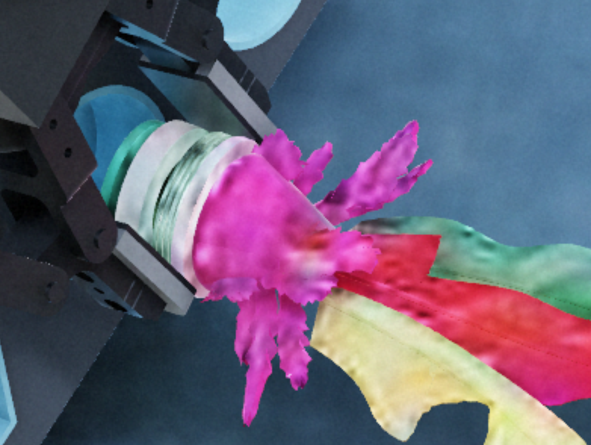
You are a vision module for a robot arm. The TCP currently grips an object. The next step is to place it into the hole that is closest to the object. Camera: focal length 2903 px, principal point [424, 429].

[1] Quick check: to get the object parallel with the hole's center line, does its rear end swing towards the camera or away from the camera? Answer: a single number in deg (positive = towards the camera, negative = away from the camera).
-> 16

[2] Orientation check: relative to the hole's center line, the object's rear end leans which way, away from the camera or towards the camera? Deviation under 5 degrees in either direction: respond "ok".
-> Away

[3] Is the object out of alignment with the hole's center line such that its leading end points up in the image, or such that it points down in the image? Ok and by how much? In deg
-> 0 degrees

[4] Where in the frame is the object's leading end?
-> [134, 184]

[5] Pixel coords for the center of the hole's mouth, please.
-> [101, 183]

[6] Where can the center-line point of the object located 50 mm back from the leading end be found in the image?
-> [305, 249]

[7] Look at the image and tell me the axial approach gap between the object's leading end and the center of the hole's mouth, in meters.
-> 0.0101 m

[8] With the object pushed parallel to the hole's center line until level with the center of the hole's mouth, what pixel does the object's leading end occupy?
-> [106, 174]
